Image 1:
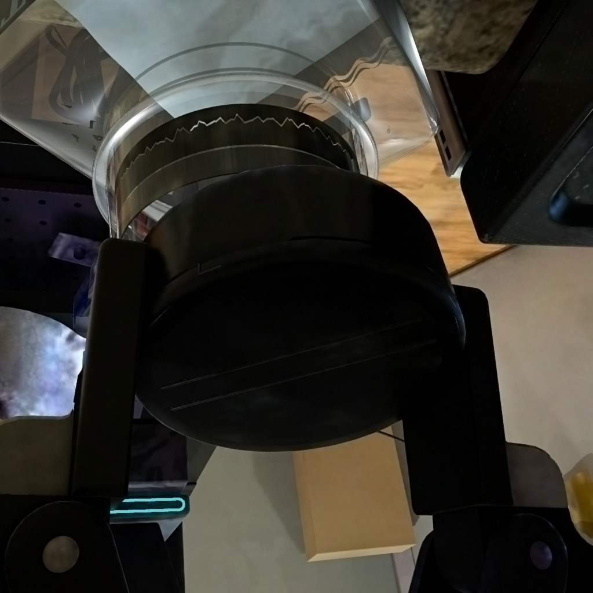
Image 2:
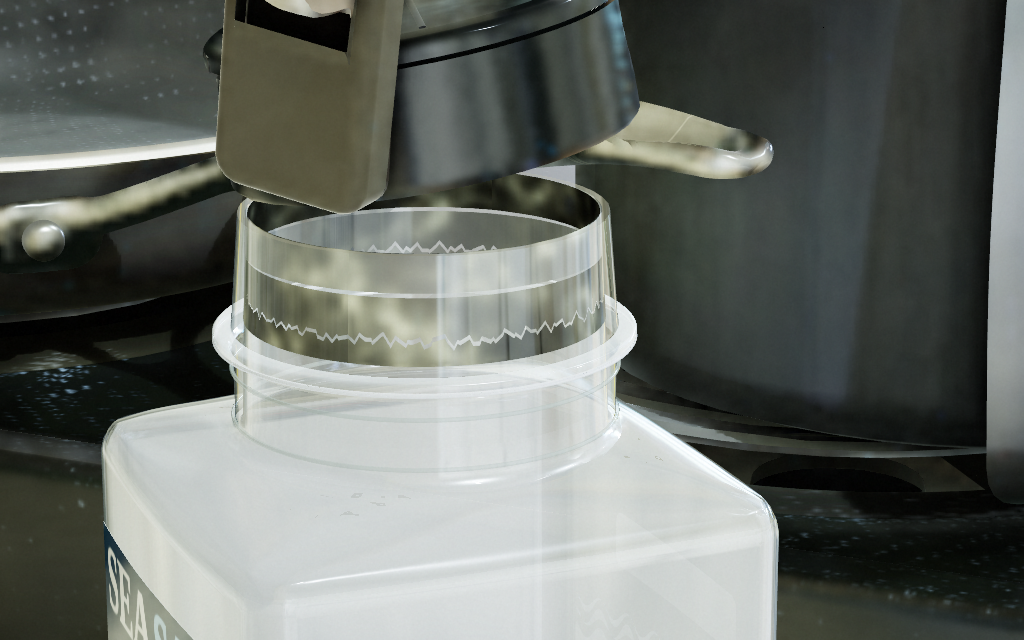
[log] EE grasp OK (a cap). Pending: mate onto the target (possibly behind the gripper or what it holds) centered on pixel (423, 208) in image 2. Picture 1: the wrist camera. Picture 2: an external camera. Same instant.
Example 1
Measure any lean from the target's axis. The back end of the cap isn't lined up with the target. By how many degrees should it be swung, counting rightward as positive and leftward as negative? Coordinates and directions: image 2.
+10°

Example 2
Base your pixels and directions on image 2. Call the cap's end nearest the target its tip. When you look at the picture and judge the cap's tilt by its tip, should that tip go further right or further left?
The tip should go further left.

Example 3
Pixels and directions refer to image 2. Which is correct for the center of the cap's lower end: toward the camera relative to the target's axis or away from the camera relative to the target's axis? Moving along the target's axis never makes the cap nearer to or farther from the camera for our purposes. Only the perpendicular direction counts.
away

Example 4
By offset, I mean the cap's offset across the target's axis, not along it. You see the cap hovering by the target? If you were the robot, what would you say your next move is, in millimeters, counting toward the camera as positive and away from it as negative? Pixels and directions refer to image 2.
+6.5 mm

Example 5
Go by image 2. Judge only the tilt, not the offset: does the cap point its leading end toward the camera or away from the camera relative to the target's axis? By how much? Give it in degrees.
0°

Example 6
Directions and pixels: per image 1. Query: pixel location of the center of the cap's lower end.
(287, 285)

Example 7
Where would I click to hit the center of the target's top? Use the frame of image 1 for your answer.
(247, 256)

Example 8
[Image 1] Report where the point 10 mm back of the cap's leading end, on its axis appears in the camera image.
(293, 328)

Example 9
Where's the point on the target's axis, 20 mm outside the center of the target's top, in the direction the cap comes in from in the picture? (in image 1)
(258, 353)

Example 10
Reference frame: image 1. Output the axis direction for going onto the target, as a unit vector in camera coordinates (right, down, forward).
[-0.13, -0.85, 0.51]

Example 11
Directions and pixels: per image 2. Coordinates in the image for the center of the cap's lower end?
(435, 145)

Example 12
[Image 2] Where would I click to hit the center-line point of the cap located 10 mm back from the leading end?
(421, 71)

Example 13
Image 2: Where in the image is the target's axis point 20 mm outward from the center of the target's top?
(422, 56)

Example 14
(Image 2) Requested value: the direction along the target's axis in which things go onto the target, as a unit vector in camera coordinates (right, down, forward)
[0.00, 0.96, 0.28]

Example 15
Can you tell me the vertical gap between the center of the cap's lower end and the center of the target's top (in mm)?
6.9

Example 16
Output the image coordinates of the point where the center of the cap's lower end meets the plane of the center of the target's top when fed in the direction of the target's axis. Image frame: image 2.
(436, 196)

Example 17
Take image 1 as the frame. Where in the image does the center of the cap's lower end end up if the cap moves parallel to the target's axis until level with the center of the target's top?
(283, 253)

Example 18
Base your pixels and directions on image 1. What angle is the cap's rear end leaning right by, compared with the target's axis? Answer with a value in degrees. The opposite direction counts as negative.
-1

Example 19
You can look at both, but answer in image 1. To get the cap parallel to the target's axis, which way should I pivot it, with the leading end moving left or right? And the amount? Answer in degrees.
1° left
